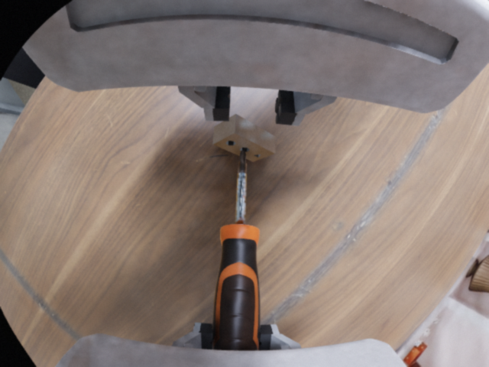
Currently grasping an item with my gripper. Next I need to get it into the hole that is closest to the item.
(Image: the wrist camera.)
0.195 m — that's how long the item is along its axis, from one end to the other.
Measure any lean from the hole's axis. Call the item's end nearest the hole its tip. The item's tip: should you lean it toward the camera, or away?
toward
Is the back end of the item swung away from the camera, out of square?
No
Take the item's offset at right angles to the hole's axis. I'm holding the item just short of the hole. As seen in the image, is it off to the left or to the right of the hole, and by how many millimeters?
To the left, 2 mm
